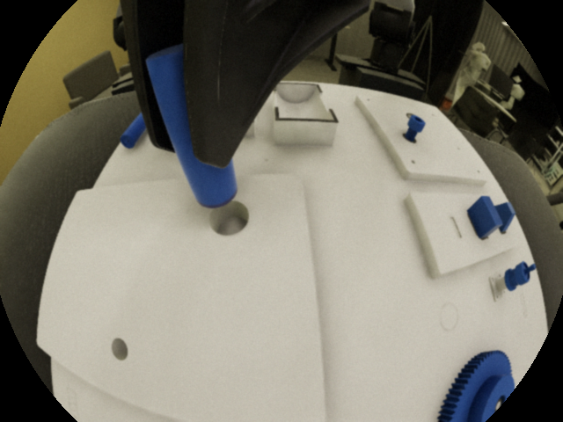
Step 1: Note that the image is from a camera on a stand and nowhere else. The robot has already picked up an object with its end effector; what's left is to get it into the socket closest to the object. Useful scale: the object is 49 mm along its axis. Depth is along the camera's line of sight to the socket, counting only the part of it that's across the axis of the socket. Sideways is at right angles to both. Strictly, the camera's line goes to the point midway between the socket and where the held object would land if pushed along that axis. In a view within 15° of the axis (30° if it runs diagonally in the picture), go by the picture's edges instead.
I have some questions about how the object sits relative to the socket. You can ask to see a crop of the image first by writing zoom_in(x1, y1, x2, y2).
zoom_in(110, 50, 360, 300)
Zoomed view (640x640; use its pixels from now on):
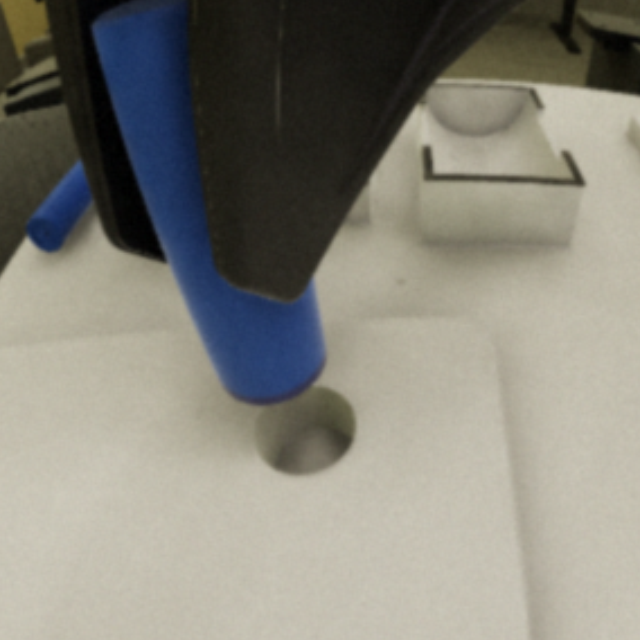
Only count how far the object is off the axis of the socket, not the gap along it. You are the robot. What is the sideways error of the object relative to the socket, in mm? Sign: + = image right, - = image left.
-1.2 mm
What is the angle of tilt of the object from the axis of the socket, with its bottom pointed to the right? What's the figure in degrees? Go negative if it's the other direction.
-1
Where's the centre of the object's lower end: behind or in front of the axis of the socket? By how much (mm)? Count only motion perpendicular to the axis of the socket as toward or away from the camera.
2.8 mm behind
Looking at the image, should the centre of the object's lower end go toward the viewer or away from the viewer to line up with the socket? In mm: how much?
2.8 mm toward
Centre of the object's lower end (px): [272, 360]
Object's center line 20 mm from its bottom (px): [239, 248]
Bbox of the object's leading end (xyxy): [218, 319, 327, 407]
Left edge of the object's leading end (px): [218, 379]
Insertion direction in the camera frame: [-0.03, 0.55, 0.83]
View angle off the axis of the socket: 34°
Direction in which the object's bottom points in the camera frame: [-0.05, 0.56, 0.83]
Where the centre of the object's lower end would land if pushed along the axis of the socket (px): [292, 417]
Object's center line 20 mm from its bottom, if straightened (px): [235, 249]
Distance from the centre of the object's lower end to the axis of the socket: 3.0 mm
